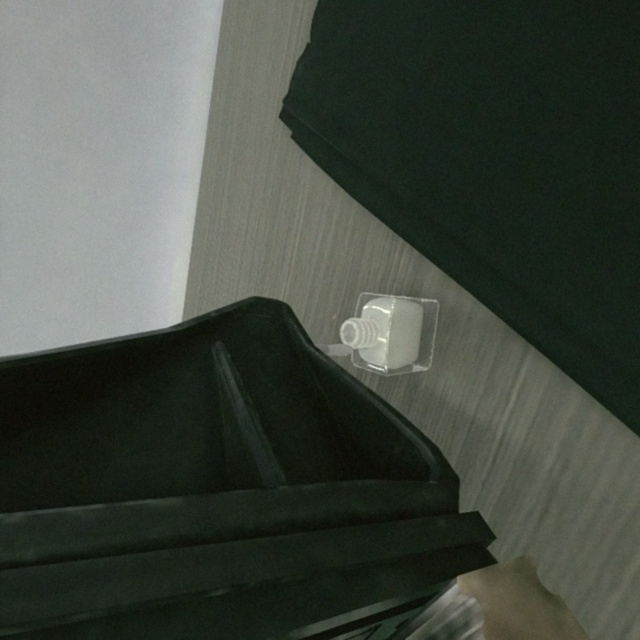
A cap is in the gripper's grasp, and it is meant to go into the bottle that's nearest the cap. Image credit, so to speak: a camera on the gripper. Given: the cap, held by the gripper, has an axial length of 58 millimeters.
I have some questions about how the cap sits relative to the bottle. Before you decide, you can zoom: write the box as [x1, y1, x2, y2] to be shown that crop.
[300, 290, 400, 390]
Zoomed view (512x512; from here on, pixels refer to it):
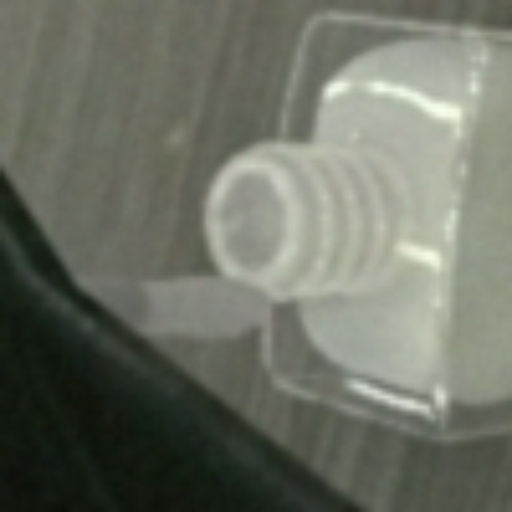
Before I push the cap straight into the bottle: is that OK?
No. Tilt the cap's tail end 4 deg towards the camera, pivoting on its leading end. Shift the cap 6.2 mm up in the image and 1.9 mm away from the camera. Then slide it straight in.
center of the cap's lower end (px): (262, 304)
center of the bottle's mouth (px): (248, 221)
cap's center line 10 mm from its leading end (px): (152, 307)
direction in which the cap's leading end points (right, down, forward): [0.82, 0.03, 0.57]
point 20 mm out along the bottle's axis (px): (33, 225)
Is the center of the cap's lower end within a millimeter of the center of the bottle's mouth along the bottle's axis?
yes
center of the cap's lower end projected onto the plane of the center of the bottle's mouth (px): (270, 304)
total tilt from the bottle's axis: 4 deg
